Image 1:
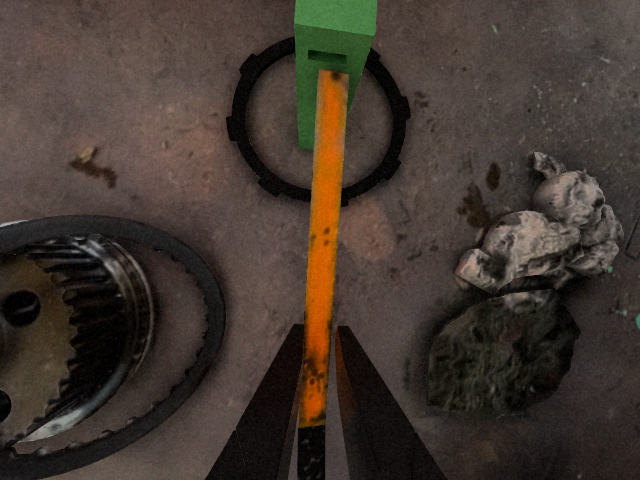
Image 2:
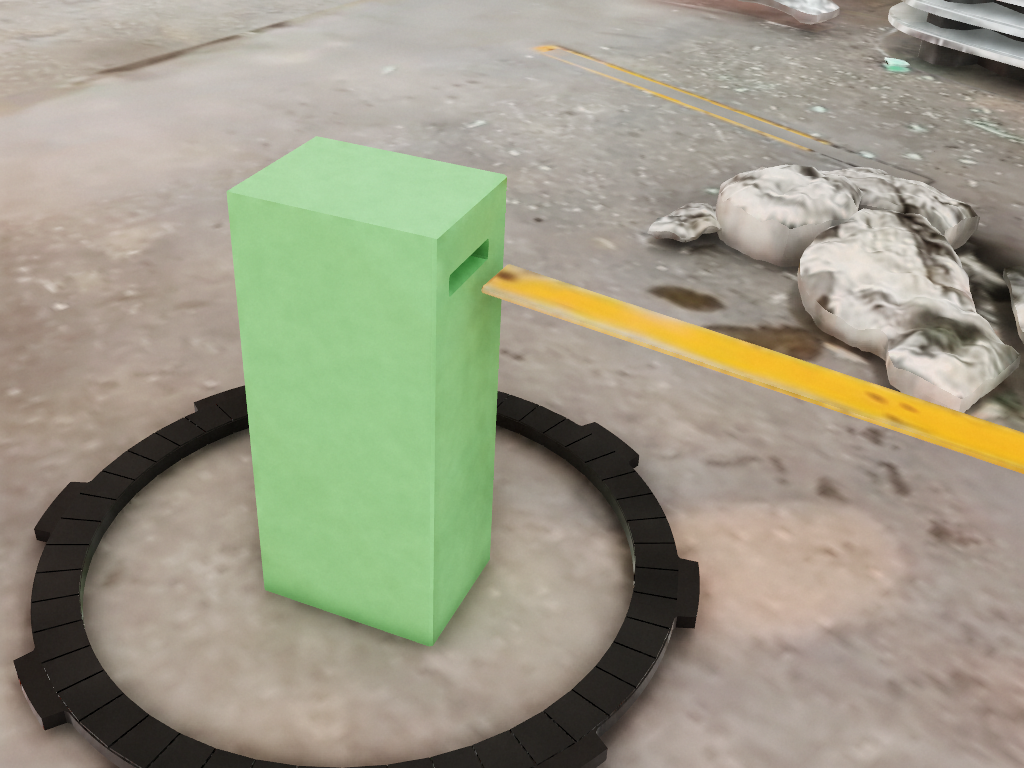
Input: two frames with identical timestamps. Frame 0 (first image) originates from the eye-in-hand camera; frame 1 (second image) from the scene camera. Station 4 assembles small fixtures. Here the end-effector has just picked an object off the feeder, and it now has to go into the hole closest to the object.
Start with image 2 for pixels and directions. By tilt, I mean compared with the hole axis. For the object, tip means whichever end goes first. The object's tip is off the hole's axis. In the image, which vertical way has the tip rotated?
Up

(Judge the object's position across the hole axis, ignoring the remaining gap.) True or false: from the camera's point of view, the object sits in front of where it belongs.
False

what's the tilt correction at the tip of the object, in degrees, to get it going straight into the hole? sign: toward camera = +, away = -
-4.1°

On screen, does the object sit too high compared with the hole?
No

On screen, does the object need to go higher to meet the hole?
Yes

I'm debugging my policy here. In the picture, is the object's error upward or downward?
Downward
